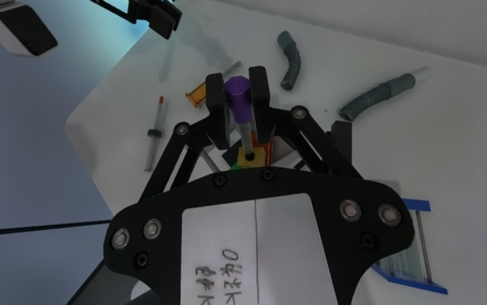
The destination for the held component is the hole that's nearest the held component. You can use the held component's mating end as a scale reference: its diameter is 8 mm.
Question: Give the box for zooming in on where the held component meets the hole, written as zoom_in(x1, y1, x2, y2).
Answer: zoom_in(200, 110, 300, 210)
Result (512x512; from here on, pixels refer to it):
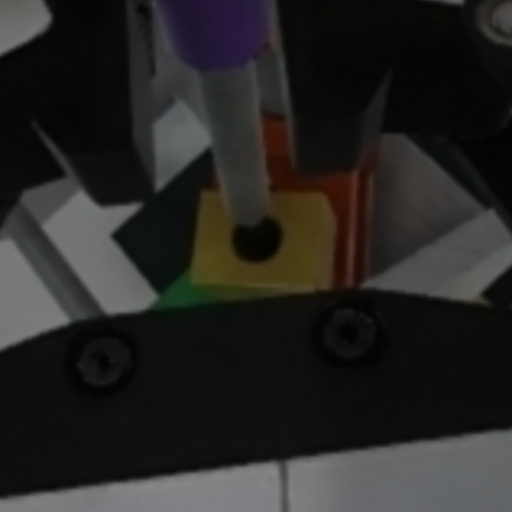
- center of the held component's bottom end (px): (249, 214)
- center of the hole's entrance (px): (256, 237)
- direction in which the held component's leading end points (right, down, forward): [0.10, 0.43, 0.89]
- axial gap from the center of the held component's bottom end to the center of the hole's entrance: 3.5 mm
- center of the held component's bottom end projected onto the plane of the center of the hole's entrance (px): (253, 219)

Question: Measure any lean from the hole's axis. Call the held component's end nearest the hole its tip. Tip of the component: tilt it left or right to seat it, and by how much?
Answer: Right by 10°

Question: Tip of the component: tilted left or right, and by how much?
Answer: Left by 10°

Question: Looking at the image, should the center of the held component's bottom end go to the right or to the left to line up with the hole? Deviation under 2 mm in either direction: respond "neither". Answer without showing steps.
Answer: neither

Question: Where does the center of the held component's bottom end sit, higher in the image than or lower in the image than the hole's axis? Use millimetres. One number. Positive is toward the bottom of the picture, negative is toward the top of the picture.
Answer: -3.5

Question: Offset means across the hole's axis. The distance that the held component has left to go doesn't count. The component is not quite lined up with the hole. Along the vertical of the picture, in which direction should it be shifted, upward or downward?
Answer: Downward

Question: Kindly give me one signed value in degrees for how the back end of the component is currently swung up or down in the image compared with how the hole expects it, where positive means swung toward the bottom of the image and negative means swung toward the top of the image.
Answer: -8°
